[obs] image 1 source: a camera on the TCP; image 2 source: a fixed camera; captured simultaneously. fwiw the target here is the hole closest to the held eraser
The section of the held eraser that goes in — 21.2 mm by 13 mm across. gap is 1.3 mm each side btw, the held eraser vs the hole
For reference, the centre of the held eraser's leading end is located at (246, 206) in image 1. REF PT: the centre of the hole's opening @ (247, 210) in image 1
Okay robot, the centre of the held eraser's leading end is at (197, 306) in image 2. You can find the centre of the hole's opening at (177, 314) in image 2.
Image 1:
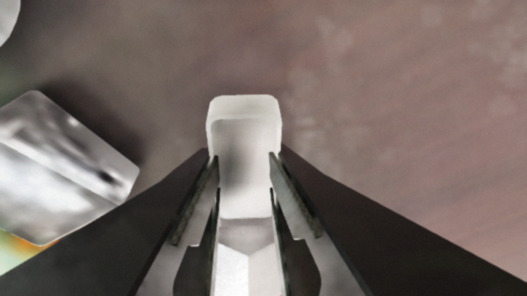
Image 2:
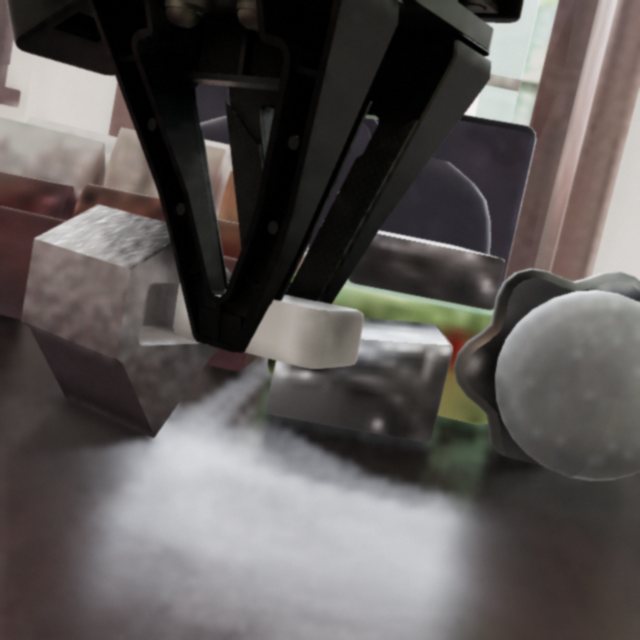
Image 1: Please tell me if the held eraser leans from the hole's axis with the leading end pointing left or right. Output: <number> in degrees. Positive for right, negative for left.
1

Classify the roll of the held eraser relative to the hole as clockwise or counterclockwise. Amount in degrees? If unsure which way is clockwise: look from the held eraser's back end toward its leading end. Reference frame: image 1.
1° clockwise

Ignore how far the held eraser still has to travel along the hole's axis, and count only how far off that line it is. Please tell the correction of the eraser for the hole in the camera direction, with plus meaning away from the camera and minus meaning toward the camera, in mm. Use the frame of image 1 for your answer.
+3.6 mm

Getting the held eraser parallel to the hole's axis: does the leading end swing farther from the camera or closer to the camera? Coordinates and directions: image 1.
Closer

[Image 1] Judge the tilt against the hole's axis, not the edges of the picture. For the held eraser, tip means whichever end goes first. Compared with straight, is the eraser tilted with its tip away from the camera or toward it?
It's tilted with its tip away from the camera.
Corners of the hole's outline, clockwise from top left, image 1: (217, 198), (275, 196), (279, 225), (214, 227)
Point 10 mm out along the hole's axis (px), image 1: (247, 191)
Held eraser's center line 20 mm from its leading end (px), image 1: (245, 164)
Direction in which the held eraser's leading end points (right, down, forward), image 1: [-0.01, 0.81, 0.59]
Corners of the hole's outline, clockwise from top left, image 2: (148, 282), (215, 285), (204, 343), (137, 346)
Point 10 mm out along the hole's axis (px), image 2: (207, 324)
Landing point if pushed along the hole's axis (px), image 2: (180, 300)
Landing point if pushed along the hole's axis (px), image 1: (246, 217)

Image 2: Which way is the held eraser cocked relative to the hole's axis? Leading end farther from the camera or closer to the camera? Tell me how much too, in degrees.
0°
